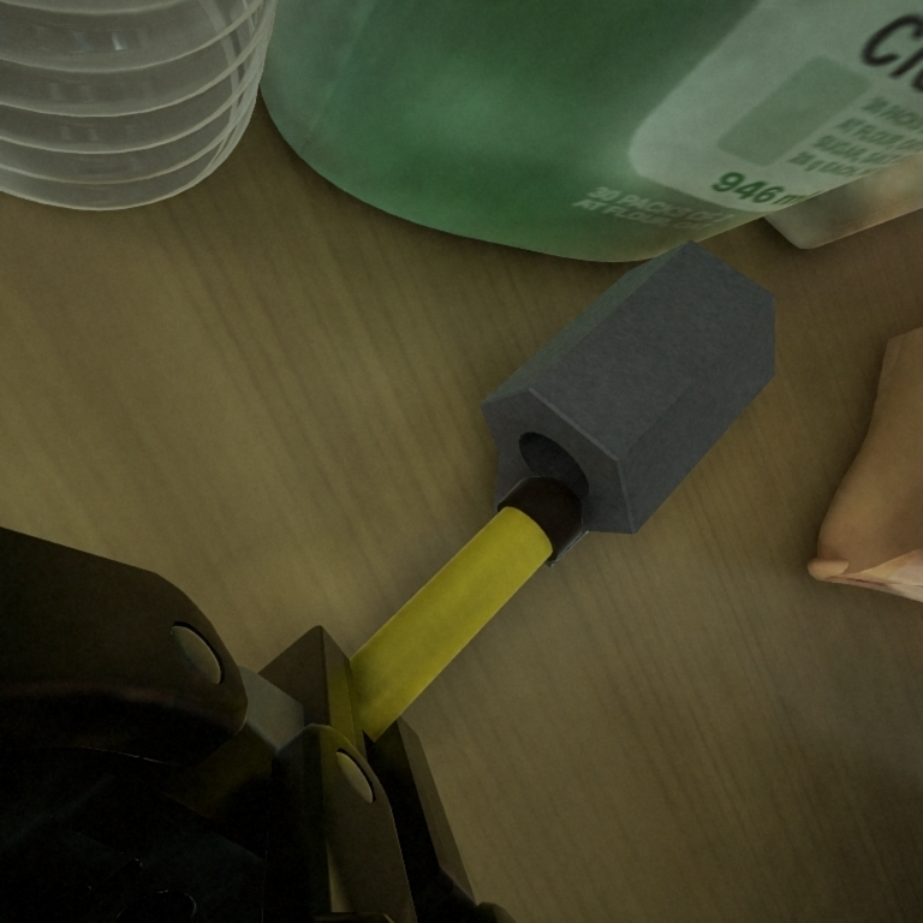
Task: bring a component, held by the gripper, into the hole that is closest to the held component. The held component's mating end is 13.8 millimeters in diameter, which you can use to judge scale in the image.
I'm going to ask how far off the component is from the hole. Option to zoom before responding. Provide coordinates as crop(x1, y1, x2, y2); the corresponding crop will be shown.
crop(250, 390, 660, 800)
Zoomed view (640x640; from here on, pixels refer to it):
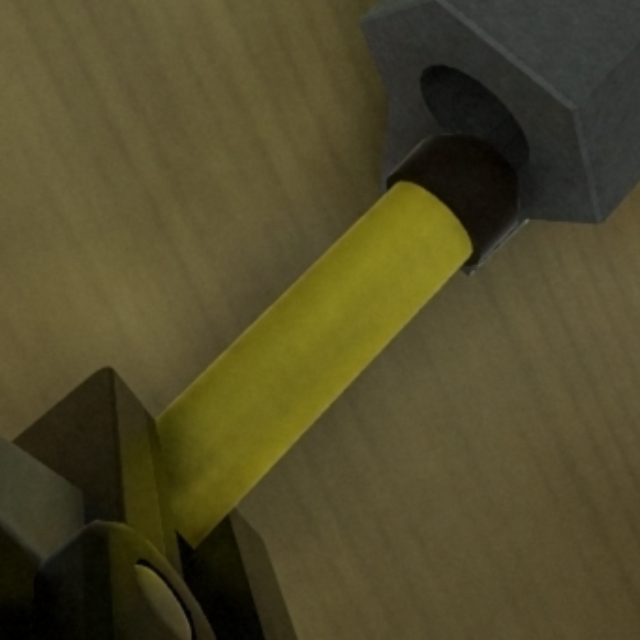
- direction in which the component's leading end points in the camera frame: [0.69, -0.62, 0.37]
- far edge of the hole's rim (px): [453, 141]
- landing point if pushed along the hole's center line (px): [492, 158]
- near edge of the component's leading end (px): [502, 149]
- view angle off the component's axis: 64 degrees
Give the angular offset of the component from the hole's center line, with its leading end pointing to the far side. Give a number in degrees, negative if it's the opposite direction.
1
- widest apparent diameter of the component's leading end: 106 px
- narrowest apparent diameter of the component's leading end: 46 px
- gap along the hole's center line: 1 mm
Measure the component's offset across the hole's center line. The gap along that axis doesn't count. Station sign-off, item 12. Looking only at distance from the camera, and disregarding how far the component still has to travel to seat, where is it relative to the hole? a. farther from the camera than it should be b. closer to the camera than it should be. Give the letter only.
a
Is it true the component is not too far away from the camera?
No
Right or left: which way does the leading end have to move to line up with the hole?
left
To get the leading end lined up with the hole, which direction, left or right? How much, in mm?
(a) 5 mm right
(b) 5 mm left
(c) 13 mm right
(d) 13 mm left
b
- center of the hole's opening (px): [473, 119]
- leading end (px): [484, 166]
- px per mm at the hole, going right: 9.1
